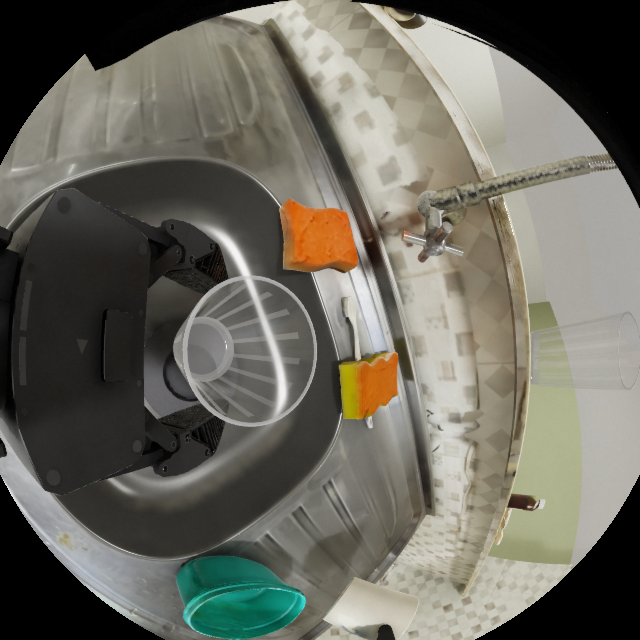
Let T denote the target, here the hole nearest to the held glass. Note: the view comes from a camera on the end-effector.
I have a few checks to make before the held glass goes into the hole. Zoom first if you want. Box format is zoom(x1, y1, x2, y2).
zoom(120, 240, 310, 430)
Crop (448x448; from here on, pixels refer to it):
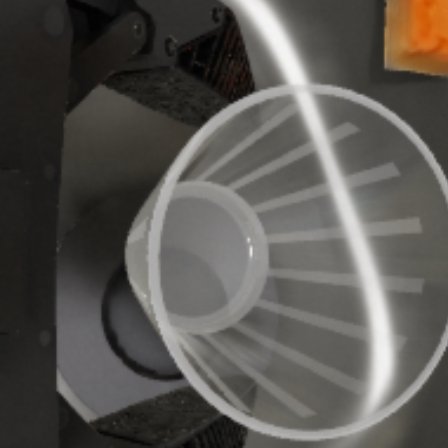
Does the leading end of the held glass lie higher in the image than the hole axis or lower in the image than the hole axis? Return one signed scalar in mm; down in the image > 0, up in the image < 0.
-28.4
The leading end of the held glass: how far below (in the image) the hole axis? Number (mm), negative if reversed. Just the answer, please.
-28.4
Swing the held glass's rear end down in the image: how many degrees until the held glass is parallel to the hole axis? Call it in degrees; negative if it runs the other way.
0
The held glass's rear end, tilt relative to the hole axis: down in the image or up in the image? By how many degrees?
0°
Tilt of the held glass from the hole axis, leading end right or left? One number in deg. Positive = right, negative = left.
-1
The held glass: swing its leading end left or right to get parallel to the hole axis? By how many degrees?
1° right
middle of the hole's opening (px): (166, 314)
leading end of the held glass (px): (192, 257)
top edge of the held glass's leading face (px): (195, 189)
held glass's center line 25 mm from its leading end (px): (208, 257)
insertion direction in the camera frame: [-0.66, 0.09, 0.74]
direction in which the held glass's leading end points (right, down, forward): [-0.68, 0.09, 0.73]
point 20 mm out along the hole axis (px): (175, 318)
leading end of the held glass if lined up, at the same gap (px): (180, 321)
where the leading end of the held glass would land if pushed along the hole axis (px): (178, 256)
